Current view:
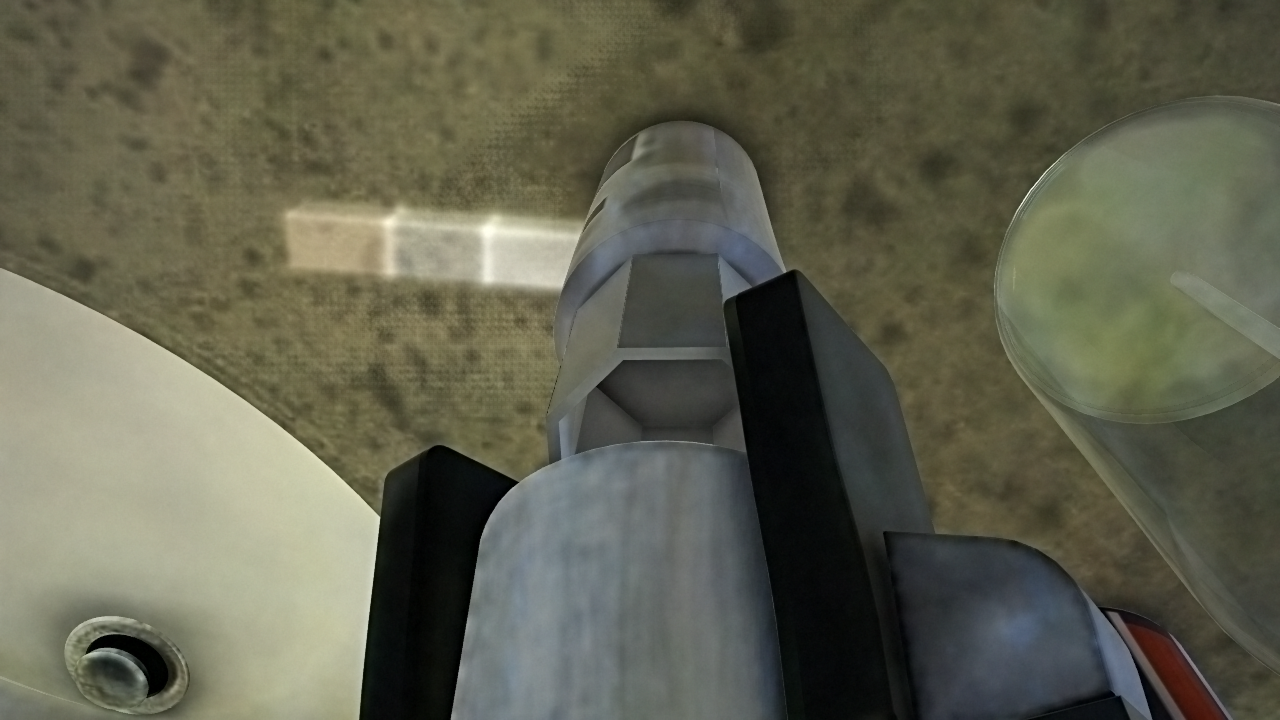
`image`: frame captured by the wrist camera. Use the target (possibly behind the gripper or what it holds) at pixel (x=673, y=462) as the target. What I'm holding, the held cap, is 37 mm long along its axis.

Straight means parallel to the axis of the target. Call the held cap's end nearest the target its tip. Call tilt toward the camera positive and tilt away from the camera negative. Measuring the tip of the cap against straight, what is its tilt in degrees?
+20.5°
